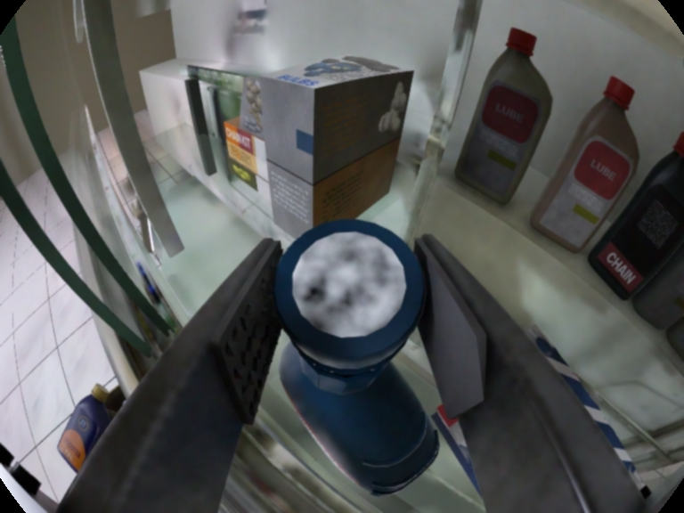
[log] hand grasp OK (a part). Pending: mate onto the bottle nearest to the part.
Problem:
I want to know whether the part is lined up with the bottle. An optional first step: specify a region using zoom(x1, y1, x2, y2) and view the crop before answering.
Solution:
zoom(240, 230, 490, 480)
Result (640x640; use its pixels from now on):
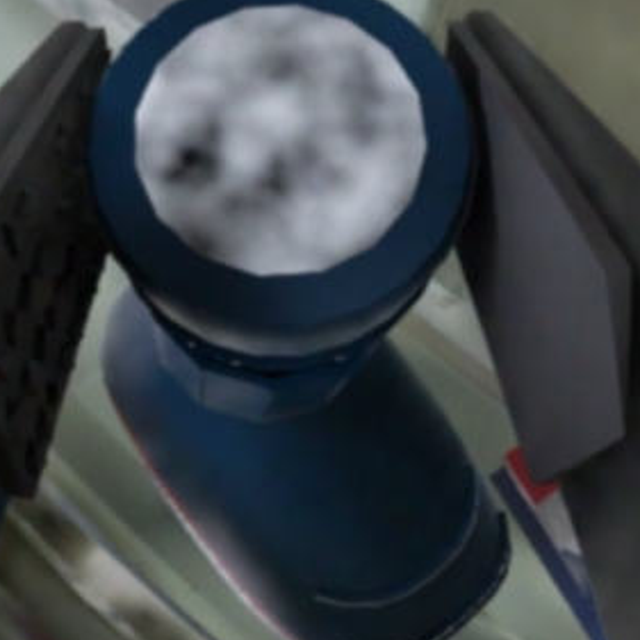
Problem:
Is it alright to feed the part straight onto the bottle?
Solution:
Not yet. Swing the part's rear end 3° right and 13° farther from the camera, pivoting on its lower end. Shift the part 3 mm closer to the camera. Then guide it straight on.
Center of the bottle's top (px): (273, 260)
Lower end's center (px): (280, 205)
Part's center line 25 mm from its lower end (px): (279, 130)
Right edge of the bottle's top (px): (402, 282)
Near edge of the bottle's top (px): (248, 385)
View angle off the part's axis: 17°
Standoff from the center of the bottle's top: 10 mm
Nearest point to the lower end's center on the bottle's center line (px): (279, 228)
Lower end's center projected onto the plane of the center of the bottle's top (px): (273, 239)
